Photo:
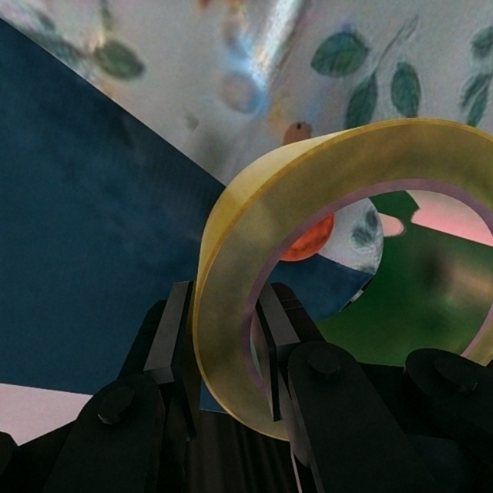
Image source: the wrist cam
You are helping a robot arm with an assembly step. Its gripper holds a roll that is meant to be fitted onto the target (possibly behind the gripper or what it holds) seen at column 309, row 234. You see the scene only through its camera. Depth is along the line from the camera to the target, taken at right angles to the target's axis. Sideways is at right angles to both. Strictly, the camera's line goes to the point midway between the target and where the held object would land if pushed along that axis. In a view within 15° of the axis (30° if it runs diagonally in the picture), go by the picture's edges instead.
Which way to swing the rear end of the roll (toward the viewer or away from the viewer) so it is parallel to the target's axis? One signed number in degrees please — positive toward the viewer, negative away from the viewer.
-8

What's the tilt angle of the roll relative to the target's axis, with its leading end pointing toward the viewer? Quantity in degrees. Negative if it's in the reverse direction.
-8

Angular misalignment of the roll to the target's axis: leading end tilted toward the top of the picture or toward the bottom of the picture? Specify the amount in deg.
down, 1°

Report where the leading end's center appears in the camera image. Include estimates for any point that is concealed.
(311, 258)

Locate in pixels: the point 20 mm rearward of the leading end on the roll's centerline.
(331, 278)

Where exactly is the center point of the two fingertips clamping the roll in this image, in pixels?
(223, 311)

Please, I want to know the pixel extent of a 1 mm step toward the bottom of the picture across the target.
2.1

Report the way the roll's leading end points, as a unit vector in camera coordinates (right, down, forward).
[-0.15, -0.34, 0.93]

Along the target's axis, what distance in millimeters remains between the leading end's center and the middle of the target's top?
8.8 mm

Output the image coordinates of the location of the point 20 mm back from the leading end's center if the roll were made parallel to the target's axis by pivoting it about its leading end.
(335, 282)

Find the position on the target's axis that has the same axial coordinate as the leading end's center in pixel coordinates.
(318, 242)

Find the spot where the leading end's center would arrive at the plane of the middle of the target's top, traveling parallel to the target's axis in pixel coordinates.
(302, 250)
